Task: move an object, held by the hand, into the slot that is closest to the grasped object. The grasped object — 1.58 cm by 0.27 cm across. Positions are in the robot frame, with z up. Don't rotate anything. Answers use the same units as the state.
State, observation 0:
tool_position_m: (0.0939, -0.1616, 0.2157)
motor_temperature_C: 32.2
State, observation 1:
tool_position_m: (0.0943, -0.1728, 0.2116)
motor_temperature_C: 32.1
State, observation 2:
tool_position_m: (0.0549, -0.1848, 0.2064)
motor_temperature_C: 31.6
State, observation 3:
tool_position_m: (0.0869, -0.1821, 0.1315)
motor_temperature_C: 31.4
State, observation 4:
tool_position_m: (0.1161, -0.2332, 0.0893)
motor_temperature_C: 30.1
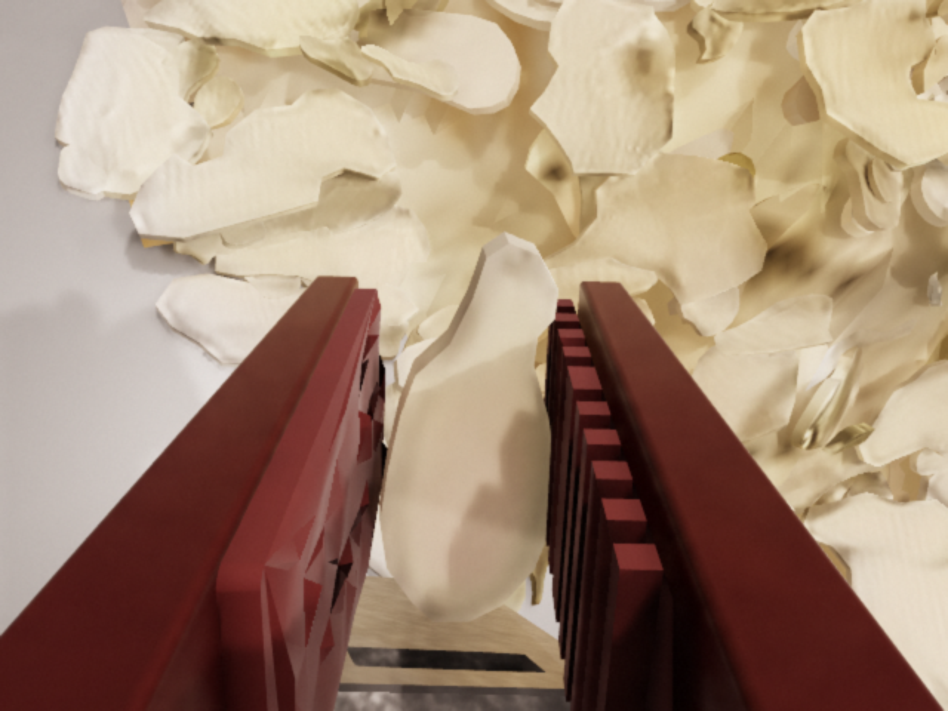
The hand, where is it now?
(0.1161, -0.2332, 0.0893)
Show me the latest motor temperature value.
30.1 C
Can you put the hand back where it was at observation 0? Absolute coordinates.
(0.0939, -0.1616, 0.2157)
